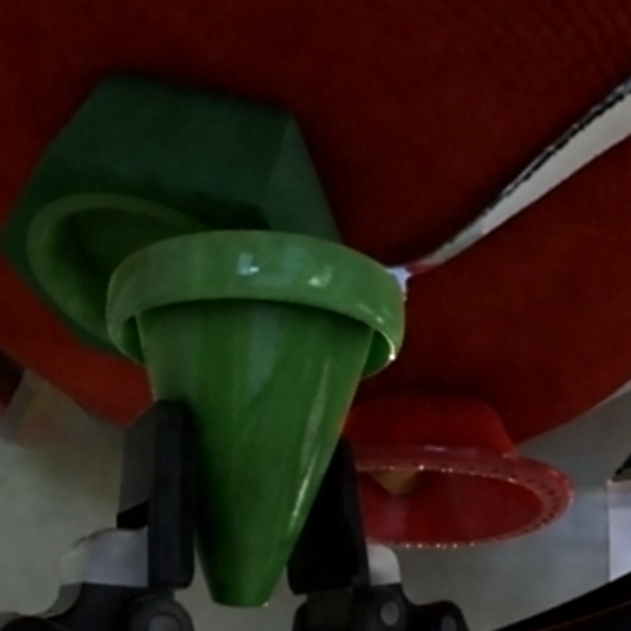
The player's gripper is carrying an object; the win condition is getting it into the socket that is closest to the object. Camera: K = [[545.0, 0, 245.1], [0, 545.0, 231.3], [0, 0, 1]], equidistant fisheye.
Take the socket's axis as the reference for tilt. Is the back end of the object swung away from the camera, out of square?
Yes
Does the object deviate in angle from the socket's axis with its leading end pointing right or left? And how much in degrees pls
13.3 degrees left
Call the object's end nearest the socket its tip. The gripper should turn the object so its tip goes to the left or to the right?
So the tip goes to the right.
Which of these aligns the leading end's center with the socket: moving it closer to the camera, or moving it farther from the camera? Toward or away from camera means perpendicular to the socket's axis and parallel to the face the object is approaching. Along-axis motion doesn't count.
Farther
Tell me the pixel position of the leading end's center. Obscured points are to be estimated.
(256, 303)
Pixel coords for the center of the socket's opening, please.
(147, 295)
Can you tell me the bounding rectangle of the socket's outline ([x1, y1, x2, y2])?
[41, 208, 265, 361]
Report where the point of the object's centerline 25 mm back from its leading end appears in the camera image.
(251, 404)
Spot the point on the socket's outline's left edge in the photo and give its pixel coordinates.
(40, 252)
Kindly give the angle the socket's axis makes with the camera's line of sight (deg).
58.0
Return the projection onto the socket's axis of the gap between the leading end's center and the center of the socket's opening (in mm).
11
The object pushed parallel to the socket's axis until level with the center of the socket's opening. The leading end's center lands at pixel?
(265, 269)
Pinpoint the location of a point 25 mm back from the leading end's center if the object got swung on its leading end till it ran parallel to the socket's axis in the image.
(229, 393)
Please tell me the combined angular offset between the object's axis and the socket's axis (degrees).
16.1
